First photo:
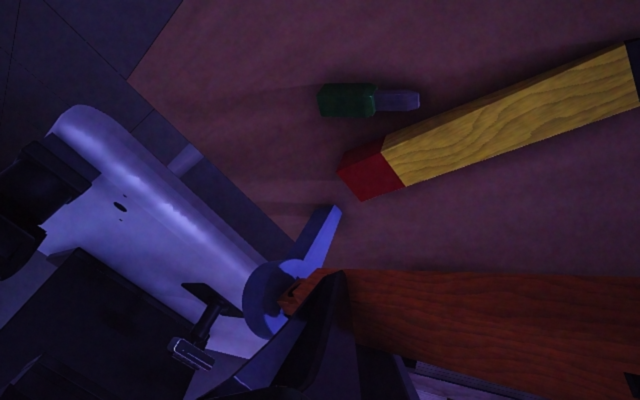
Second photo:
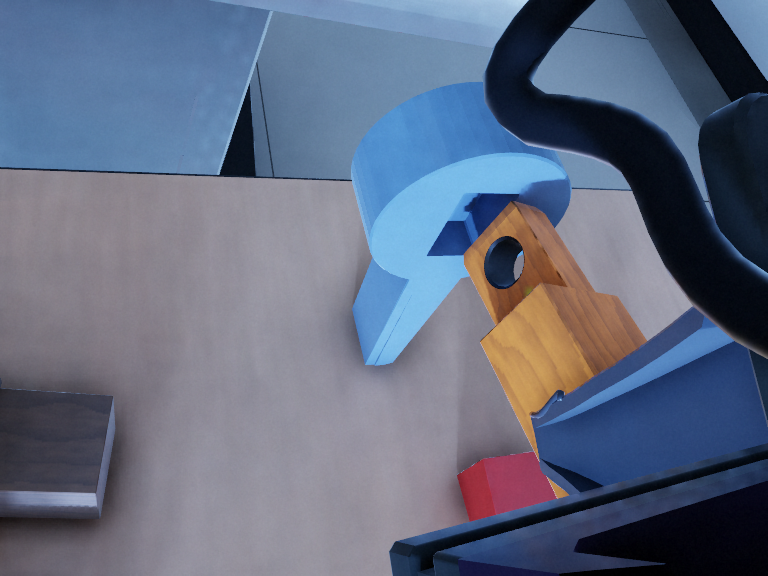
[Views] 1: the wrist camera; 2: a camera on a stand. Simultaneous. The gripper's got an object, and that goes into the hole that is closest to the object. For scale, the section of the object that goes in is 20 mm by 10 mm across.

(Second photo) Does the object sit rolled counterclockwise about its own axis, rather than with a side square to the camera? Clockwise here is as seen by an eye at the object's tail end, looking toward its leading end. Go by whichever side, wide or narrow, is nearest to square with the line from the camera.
yes
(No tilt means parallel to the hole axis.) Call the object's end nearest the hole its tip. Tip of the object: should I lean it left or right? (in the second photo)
Right.
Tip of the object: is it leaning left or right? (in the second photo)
Left.
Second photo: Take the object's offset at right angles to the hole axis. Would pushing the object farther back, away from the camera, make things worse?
Yes
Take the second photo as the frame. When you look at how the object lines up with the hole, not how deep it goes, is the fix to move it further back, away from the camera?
No
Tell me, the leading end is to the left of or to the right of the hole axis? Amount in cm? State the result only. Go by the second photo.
right, 0.56 cm
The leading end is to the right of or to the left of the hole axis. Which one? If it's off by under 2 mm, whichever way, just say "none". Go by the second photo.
right
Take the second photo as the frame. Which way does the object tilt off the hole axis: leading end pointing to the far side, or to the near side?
far side
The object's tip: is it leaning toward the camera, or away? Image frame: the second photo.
away
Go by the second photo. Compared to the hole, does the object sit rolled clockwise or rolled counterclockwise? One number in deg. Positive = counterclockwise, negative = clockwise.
-18
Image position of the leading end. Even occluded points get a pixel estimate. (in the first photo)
[291, 295]
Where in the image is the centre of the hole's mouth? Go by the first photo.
[296, 299]
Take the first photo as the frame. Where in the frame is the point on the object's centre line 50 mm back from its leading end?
[346, 304]
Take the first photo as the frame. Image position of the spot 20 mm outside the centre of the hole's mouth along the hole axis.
[319, 300]
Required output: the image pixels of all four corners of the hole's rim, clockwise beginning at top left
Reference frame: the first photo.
[297, 275], [311, 288], [295, 324], [279, 312]
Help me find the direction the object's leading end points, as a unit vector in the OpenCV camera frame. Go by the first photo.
[-0.59, 0.15, 0.79]
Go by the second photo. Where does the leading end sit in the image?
[498, 230]
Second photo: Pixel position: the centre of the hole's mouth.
[471, 226]
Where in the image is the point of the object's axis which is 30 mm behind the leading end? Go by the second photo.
[557, 332]
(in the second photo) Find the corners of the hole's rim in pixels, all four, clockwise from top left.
[464, 192], [520, 193], [476, 255], [426, 256]
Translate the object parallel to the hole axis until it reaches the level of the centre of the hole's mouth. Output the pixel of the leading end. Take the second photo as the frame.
[496, 224]
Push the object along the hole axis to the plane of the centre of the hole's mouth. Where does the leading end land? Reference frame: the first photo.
[289, 295]
